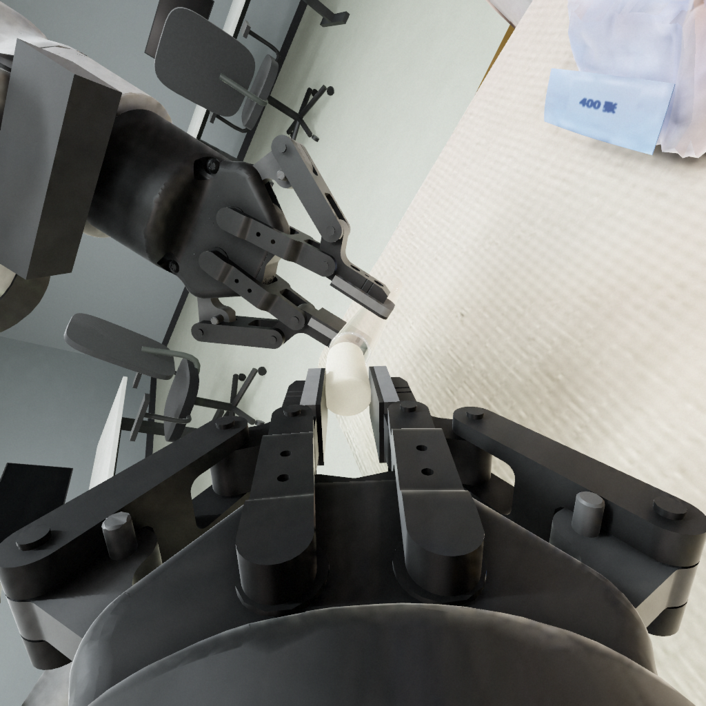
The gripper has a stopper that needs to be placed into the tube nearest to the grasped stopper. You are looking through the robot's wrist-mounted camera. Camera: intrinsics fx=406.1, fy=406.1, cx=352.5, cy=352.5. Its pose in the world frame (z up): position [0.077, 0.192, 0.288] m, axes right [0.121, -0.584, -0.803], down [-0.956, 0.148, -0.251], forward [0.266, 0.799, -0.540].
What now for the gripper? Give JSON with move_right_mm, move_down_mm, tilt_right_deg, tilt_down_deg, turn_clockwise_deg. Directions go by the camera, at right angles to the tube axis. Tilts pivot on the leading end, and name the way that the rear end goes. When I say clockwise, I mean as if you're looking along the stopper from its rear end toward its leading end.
{"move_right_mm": 0.5, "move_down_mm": 0.6, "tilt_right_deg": -13, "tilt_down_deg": -14, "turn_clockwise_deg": 0}
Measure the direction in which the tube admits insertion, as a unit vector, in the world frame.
[0.57, 0.58, -0.58]
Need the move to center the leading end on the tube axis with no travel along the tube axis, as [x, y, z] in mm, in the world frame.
[-0.5, -0.1, -0.6]
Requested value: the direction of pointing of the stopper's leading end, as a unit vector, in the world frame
[0.73, 0.62, -0.29]
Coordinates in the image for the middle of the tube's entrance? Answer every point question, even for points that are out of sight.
(349, 352)
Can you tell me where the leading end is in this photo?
(345, 356)
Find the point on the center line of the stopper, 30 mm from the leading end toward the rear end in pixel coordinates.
(347, 398)
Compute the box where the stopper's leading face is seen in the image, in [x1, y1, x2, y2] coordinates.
[327, 340, 363, 371]
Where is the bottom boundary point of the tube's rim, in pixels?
(349, 370)
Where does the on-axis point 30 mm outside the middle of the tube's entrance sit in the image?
(334, 376)
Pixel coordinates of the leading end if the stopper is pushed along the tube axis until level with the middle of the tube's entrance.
(348, 351)
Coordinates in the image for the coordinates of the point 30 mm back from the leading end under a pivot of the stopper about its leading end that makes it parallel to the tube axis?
(328, 381)
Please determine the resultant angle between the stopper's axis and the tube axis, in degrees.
19.3°
